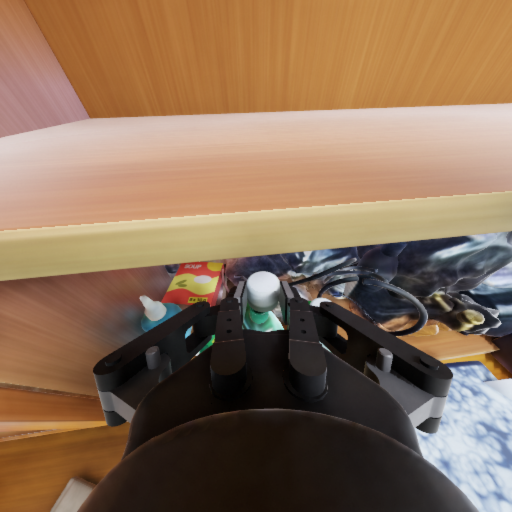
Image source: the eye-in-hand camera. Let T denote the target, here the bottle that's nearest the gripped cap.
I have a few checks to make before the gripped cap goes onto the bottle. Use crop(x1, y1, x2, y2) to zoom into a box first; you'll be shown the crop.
crop(200, 260, 300, 360)
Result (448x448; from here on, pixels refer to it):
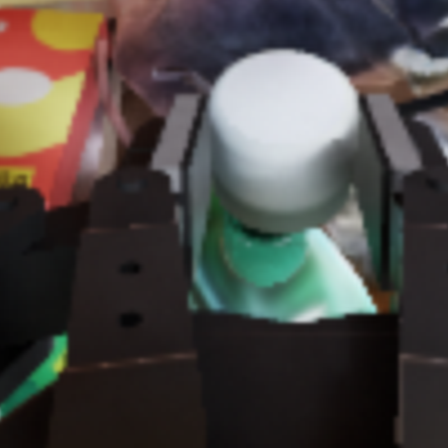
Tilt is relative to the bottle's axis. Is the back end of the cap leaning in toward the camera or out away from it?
away
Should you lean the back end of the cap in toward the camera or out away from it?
toward
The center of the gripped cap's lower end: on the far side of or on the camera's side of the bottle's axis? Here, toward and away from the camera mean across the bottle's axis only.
Camera's side
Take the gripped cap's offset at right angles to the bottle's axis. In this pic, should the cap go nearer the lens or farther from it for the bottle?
Farther
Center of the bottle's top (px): [265, 206]
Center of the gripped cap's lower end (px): [282, 172]
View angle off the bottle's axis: 28°
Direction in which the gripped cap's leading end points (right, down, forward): [0.02, 0.79, 0.61]
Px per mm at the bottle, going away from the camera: 3.6
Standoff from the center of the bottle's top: 29 mm
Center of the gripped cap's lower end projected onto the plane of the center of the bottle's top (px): [280, 233]
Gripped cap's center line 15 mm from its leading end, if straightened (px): [283, 134]
